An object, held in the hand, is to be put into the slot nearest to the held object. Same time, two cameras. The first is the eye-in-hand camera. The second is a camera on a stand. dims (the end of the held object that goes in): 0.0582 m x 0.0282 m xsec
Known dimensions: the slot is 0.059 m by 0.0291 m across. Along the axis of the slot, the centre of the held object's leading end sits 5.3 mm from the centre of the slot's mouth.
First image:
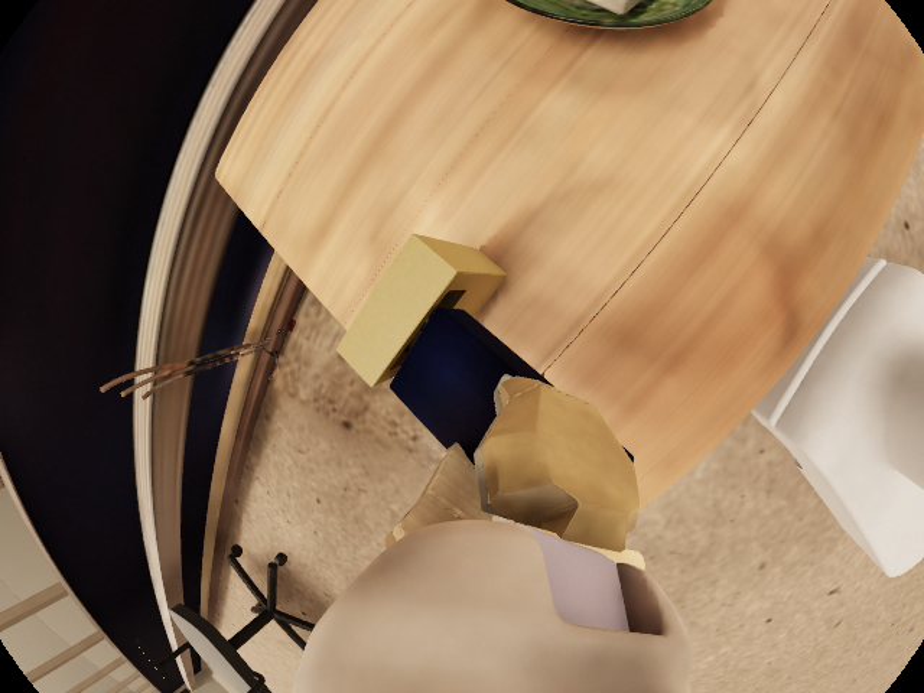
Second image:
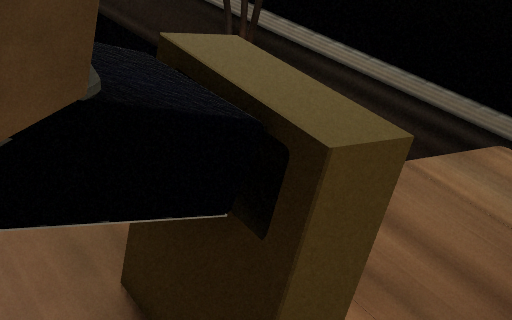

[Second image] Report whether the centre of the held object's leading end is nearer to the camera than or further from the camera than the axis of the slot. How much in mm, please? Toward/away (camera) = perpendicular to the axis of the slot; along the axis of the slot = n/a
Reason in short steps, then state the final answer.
The second image: leading end at [188, 127], slot at [215, 147]
The first image: leading end at [424, 347], slot at [428, 329]
Let g be the gap along the axis, d the offset away from the second image's camera, and s the offset downward in the second image
s ≈ -6.8 mm
In the second image it looks 7.5 mm out along the axis: 0.82 g + 0.58 d + 0.01 s = 7.5
In the first image it looks 8.8 mm across the axis (down is positive): 0.61 d - 0.79 s = 8.8
Solving: g = 5.3 mm, d = 5.6 mm
Final answer: 5.6 mm further

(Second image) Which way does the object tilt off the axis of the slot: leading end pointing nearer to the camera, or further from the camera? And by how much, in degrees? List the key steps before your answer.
If it were straight, the object would be seen about 57° from end-on
It's seen about 47° from end-on
Its rear end leans 57 - 47 = 10° nearer to the camera, so its leading end points further from the camera
Final answer: 10° further

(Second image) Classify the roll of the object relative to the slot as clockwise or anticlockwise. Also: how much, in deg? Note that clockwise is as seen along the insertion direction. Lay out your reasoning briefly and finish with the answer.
Across its leading end, its midline runs from [173, 167] to [203, 85]
Matched to the slot, that would run from [173, 167] to [204, 85]
So it's rolled about 1° anticlockwise
Final answer: 1° anticlockwise

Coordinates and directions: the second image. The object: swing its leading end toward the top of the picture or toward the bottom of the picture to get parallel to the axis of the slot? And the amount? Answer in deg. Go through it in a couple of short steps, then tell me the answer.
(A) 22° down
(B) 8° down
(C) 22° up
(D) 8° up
Leading end at [188, 127]
30 mm back along its center line: [102, 118]
If it were straight, that would be at [93, 135]
The difference has a component of 15.4 px toward the top of the picture
At about 3.82 px/mm, that's 15.4 / 3.82 = 4.0 mm
Its rear end leans asin(4.0 / 30) = 8° that way, so its leading end points toward the bottom of the picture
Final answer: D
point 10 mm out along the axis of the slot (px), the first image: [440, 341]
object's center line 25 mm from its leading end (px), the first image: [453, 375]
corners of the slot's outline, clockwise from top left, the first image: [448, 290], [467, 289], [412, 360], [388, 370]
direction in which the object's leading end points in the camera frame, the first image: [-0.69, -0.62, 0.37]
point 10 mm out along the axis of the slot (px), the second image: [187, 151]
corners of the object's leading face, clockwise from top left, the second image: [148, 52], [270, 125], [234, 214], [123, 129]
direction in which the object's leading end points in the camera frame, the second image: [0.65, 0.03, 0.76]
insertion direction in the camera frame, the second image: [0.77, -0.11, 0.63]
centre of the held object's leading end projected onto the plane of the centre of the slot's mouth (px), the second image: [202, 126]
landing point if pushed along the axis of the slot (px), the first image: [417, 340]

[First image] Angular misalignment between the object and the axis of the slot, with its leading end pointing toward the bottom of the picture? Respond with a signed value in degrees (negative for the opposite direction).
0
